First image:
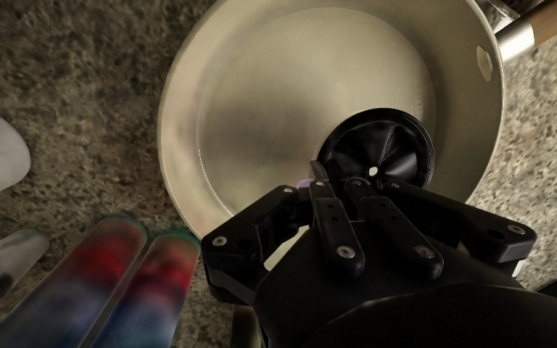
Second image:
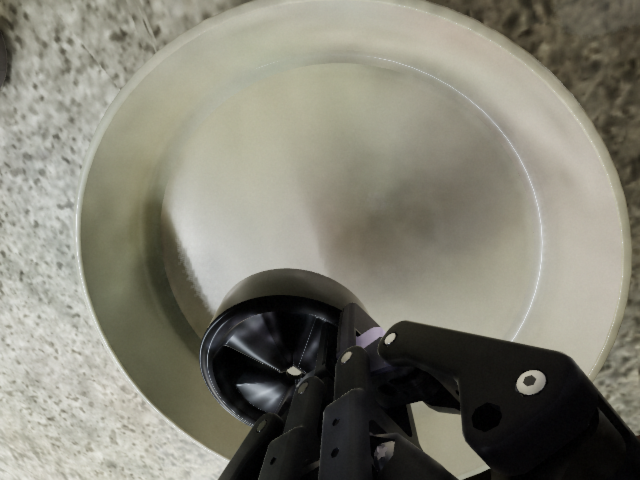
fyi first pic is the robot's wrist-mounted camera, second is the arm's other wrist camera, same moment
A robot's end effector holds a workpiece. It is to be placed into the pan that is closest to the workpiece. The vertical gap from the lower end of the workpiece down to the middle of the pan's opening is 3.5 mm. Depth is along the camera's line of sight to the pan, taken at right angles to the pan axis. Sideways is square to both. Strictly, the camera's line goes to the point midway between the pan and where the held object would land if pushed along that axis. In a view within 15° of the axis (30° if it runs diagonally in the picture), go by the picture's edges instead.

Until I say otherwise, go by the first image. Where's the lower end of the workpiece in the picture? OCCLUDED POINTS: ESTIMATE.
[362, 163]

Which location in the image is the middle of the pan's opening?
[332, 166]

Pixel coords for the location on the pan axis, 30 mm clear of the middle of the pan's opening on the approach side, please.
[343, 182]

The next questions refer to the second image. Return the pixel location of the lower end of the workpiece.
[295, 337]

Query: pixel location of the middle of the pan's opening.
[324, 306]

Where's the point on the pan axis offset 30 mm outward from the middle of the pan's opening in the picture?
[315, 340]

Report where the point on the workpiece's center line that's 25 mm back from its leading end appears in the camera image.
[288, 369]

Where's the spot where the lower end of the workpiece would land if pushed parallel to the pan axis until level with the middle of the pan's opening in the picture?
[296, 333]

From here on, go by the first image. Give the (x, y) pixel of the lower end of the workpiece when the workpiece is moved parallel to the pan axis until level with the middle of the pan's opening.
[360, 161]

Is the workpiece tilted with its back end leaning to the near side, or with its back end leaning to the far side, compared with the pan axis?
near side

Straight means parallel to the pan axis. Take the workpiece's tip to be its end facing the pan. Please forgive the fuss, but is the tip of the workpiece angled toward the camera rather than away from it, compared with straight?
No

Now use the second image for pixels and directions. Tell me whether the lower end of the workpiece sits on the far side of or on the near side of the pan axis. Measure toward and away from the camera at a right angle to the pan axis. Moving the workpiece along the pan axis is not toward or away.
far side

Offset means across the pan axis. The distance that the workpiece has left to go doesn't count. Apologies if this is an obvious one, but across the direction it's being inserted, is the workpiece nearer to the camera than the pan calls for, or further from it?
further
